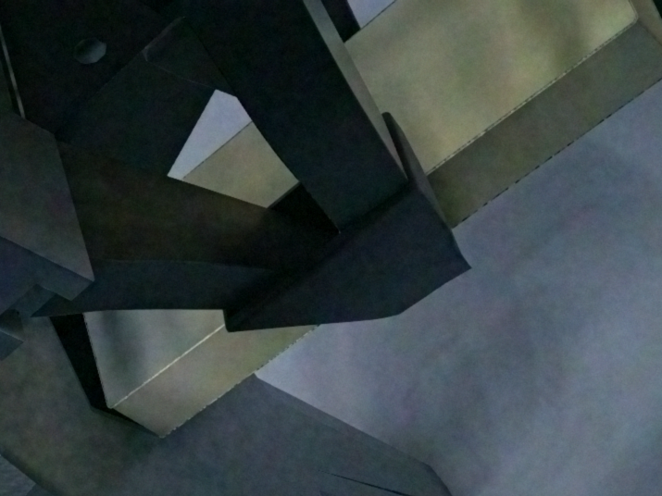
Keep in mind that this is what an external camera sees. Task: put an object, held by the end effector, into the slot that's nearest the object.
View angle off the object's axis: 66°
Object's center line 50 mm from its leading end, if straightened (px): (369, 52)
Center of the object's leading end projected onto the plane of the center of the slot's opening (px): (101, 369)
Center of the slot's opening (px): (92, 352)
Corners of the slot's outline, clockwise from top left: (29, 274), (92, 301), (157, 432), (91, 407)
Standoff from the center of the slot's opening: 2.8 mm
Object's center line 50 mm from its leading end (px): (425, 115)
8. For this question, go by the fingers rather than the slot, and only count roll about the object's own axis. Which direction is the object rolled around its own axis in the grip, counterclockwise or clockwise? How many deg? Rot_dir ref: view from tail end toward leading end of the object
Clockwise, 2°
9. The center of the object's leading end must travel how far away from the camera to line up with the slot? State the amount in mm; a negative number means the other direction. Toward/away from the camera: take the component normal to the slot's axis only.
2.5
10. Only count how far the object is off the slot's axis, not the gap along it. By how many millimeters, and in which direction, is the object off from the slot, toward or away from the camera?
2.5 mm toward the camera
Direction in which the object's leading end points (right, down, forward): [-0.75, 0.54, 0.38]
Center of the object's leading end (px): (114, 353)
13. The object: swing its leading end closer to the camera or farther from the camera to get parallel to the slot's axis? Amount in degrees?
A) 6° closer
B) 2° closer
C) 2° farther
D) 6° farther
B
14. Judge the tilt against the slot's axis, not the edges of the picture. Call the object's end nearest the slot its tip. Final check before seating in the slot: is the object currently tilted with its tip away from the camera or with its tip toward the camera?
It is tilted with its tip 2° away from the camera.
